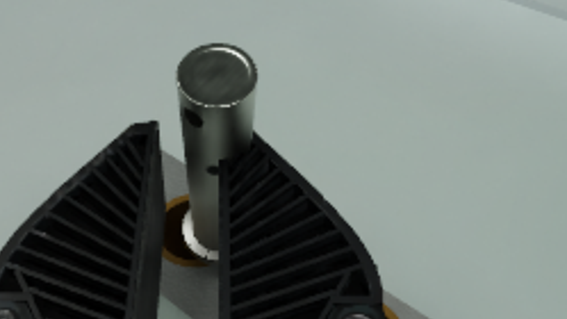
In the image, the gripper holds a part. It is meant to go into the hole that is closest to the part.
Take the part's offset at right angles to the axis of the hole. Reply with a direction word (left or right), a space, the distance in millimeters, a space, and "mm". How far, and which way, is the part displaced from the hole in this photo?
right 6.1 mm
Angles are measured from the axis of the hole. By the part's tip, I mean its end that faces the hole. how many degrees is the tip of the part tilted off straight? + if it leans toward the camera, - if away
-11.4°
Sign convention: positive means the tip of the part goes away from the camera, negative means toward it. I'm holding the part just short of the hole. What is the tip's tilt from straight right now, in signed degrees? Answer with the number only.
11.4
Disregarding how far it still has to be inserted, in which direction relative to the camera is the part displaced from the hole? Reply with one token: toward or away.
toward
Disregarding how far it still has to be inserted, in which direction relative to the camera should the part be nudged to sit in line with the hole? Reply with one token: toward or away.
away
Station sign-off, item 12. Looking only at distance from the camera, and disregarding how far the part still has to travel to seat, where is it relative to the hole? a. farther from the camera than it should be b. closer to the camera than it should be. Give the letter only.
b
